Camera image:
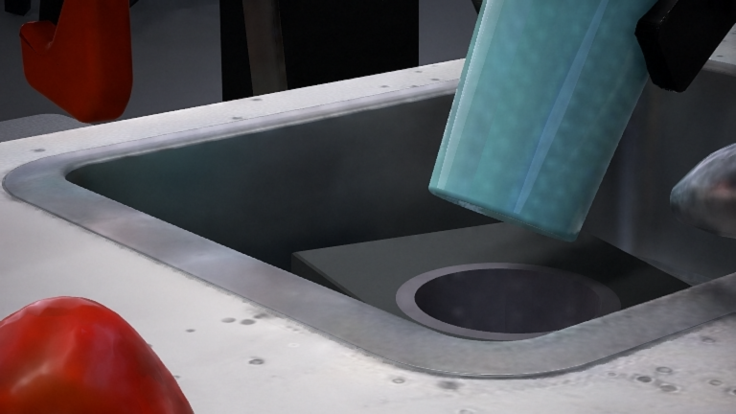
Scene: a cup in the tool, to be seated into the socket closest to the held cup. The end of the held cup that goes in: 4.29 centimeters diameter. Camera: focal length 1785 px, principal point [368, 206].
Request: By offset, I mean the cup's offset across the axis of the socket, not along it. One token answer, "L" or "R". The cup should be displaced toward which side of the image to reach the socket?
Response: R
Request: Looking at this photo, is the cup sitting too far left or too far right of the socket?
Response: It's sitting too far left.
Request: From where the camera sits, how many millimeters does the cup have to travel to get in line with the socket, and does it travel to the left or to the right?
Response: 2 mm, to the right
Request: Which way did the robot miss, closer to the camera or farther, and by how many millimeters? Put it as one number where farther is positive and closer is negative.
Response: +7 mm
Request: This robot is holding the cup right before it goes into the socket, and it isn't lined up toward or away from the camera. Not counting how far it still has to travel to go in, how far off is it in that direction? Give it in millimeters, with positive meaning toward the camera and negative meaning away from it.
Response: -7 mm
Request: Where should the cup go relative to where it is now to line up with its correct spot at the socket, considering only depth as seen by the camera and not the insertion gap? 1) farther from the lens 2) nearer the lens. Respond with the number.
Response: 2
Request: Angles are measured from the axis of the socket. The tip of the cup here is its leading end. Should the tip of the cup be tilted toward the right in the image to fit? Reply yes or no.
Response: yes
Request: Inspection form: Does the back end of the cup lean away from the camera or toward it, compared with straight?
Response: The back end leans 20° away from the camera.
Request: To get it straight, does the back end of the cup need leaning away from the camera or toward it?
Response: Toward the camera
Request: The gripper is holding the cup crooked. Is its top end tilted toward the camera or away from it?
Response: away
